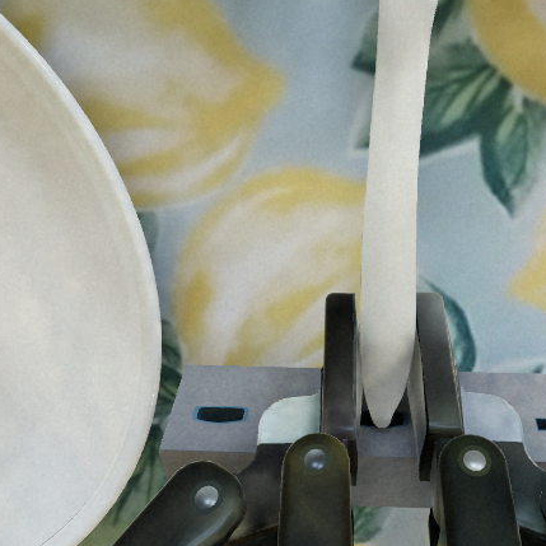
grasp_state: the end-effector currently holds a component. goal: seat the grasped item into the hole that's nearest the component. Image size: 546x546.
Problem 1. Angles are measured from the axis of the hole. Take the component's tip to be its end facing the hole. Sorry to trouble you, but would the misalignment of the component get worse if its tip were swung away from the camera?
No

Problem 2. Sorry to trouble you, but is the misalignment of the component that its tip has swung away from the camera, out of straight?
No

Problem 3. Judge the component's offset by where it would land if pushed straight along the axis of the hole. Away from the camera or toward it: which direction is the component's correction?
Away from the camera.

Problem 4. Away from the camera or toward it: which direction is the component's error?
Toward the camera.

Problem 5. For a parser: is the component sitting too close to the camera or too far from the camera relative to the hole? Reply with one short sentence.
It is too close to the camera.
